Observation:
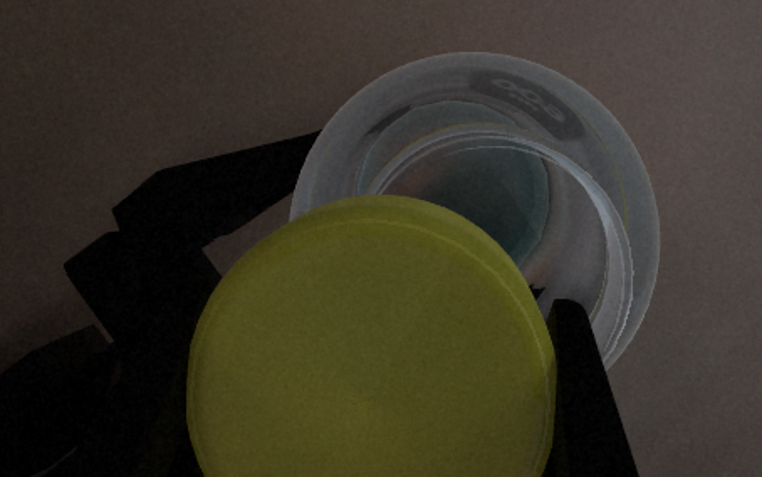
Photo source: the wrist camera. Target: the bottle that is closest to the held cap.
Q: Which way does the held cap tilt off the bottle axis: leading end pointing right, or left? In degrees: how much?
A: 1 degree right
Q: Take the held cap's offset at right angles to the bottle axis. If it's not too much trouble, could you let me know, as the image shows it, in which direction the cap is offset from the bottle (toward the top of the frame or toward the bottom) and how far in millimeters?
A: Toward the bottom of the frame, 9.8 mm
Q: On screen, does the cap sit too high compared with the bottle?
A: No
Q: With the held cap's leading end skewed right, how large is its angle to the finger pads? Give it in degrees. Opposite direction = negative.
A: 0
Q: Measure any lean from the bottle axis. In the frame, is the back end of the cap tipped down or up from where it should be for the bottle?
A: down
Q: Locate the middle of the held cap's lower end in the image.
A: (381, 356)
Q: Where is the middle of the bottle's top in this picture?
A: (492, 276)
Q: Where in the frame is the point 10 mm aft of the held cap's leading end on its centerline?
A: (374, 378)
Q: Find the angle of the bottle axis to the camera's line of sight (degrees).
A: 9
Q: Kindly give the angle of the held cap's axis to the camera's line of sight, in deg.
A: 15
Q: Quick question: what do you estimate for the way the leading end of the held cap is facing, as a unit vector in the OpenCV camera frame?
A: [0.04, -0.02, 1.00]
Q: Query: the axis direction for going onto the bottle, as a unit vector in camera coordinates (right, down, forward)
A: [0.03, 0.01, 1.00]
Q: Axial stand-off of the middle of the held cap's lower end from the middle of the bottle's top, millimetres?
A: Hard to tell when looking along the axis: probably 0 to 11 mm. A side view would help.
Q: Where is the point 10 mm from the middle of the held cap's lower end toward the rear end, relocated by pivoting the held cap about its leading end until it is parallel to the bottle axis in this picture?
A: (375, 376)
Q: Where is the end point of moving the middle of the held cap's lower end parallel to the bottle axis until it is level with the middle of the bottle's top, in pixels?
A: (383, 350)
